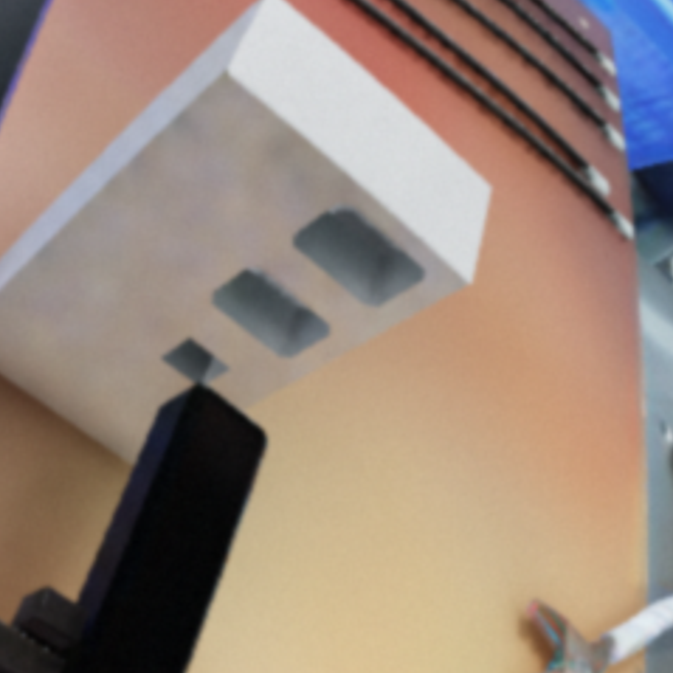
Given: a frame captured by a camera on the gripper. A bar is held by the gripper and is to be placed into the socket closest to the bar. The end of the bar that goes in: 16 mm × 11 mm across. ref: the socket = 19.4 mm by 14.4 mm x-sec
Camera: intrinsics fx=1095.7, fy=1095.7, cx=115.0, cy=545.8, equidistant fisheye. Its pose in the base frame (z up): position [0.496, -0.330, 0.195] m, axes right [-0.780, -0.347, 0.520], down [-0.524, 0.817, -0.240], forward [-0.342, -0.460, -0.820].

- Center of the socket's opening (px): (270, 314)
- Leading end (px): (218, 415)
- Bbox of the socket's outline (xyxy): [204, 263, 336, 361]
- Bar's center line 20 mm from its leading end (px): (179, 515)
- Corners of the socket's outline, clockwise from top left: (204, 298), (253, 263), (336, 330), (285, 361)
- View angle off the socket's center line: 48°
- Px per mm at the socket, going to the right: 5.7
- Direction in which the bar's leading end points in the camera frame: [0.34, -0.81, 0.48]
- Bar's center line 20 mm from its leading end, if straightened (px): (178, 516)
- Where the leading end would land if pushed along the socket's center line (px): (264, 297)
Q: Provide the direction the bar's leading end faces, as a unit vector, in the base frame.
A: [-0.01, -1.00, -0.02]
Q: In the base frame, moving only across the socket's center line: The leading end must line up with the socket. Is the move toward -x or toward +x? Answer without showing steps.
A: -x
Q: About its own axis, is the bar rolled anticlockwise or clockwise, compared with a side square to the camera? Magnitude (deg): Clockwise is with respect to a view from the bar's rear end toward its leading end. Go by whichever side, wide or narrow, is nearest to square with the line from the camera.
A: 26° clockwise
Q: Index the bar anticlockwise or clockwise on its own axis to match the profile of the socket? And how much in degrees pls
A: 1° anticlockwise
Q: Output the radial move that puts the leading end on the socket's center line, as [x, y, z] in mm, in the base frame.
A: [-3.3, 0.0, -2.3]
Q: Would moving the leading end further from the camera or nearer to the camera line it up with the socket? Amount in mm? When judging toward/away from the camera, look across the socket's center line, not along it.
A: 3.5 mm further
